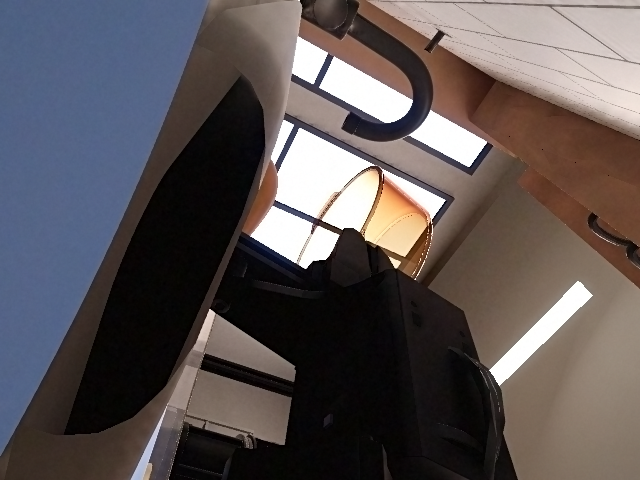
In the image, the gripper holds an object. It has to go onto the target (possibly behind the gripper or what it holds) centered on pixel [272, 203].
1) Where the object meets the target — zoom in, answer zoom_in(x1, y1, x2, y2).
zoom_in(220, 140, 470, 390)
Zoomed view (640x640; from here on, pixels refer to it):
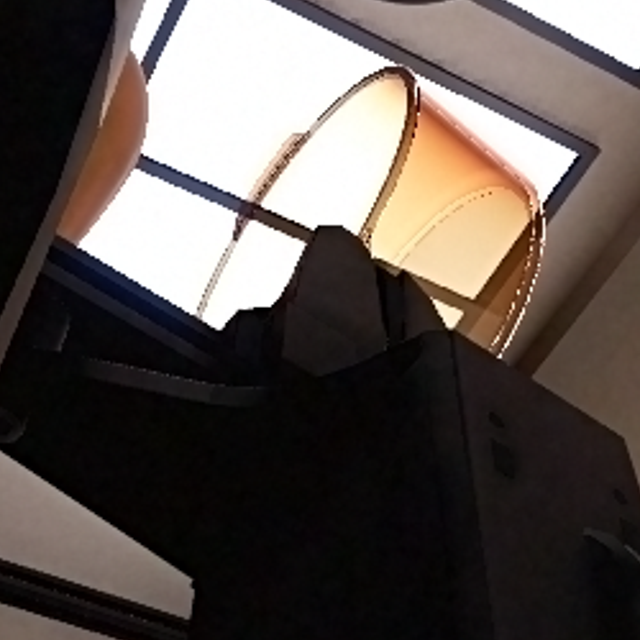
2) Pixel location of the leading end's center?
(286, 233)
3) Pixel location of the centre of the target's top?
(133, 163)
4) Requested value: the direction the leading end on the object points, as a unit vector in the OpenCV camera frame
[-0.82, -0.51, -0.25]
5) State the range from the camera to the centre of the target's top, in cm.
22.9 cm
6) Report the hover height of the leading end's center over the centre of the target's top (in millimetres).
34.3 mm
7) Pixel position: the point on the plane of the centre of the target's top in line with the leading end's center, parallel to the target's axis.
(137, 168)
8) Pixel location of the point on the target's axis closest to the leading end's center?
(276, 226)
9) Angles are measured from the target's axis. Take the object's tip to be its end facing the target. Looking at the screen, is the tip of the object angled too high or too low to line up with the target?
Too high
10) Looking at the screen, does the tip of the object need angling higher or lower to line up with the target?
Lower
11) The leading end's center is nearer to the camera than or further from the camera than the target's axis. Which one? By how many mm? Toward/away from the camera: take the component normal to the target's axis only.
Unclear from this view: probably between 17.0 mm nearer and 3.0 mm further. I'd look again from closer, or from another side.
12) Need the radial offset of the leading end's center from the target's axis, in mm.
10.2 mm
